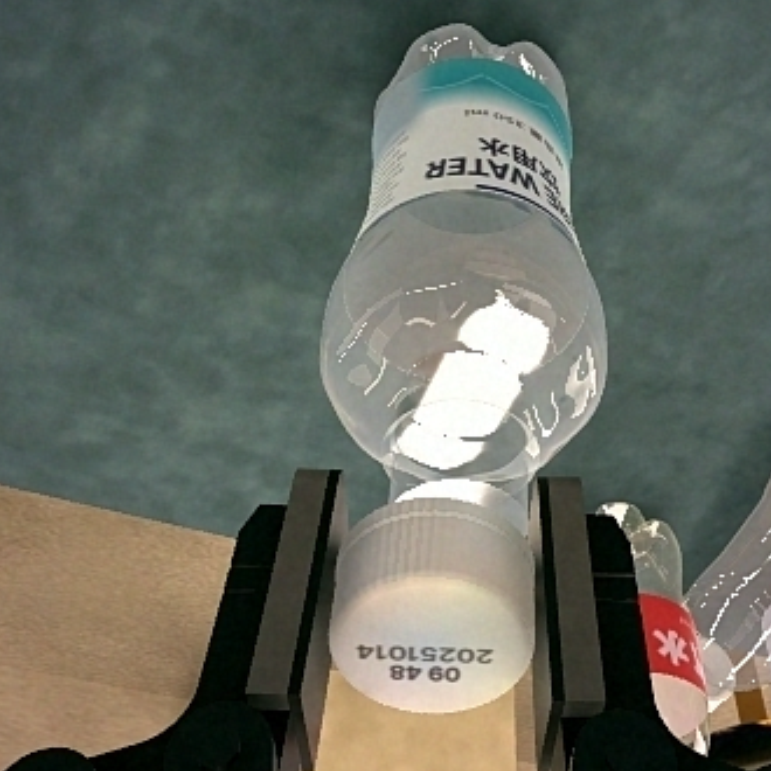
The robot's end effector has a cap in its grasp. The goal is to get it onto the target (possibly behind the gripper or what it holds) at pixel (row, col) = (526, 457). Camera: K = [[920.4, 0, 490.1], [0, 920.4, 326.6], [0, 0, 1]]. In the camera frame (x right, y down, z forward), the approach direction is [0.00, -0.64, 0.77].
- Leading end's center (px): x=436, y=571
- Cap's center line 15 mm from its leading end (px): x=431, y=651
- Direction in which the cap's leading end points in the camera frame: [-0.01, -0.51, 0.86]
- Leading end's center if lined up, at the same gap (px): x=454, y=611
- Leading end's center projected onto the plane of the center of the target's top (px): x=441, y=485

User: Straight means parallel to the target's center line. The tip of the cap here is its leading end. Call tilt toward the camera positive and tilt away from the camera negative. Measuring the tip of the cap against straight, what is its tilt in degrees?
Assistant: -9.1°

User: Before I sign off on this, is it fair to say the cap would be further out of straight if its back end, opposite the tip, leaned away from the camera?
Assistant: No

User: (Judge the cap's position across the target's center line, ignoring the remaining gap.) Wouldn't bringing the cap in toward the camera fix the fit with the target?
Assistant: No

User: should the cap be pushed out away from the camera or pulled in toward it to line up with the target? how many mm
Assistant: pushed out away from the camera, 10.7 mm
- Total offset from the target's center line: 11.1 mm
